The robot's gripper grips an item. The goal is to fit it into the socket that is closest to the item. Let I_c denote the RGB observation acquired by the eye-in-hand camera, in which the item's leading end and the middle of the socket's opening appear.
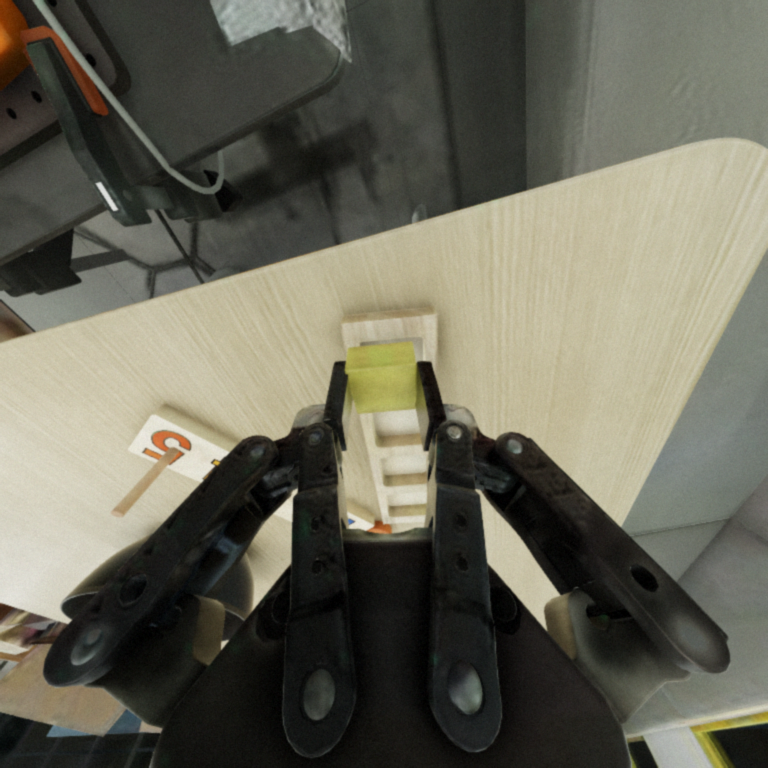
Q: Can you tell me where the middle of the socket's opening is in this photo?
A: [393, 368]

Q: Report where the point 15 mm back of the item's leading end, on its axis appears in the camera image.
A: [383, 388]

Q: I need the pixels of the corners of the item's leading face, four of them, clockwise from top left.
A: [347, 346], [412, 339], [414, 385], [358, 390]

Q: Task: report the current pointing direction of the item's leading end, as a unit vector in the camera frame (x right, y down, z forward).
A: [-0.02, -0.71, 0.71]

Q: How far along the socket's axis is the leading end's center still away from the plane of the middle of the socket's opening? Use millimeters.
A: 21.8 mm

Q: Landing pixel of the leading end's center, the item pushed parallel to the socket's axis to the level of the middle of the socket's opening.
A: [383, 348]

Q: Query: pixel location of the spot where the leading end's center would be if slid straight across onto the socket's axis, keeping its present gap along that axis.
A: [394, 389]

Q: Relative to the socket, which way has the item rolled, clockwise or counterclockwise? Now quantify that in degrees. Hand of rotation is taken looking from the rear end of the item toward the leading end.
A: counterclockwise, 1 degree

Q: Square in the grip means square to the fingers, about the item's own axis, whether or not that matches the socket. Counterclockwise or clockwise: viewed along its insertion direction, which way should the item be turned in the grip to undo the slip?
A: It should be turned clockwise in the grip.

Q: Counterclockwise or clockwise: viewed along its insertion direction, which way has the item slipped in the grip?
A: It has slipped counterclockwise in the grip.

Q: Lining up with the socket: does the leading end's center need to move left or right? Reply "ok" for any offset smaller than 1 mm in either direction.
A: right

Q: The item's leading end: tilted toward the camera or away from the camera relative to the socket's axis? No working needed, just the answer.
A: toward

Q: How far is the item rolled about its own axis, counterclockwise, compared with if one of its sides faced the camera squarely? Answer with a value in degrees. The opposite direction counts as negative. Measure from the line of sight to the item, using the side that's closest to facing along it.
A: 6

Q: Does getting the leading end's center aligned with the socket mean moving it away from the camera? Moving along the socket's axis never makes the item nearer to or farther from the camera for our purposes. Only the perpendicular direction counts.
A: yes

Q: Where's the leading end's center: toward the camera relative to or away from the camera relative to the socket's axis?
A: toward
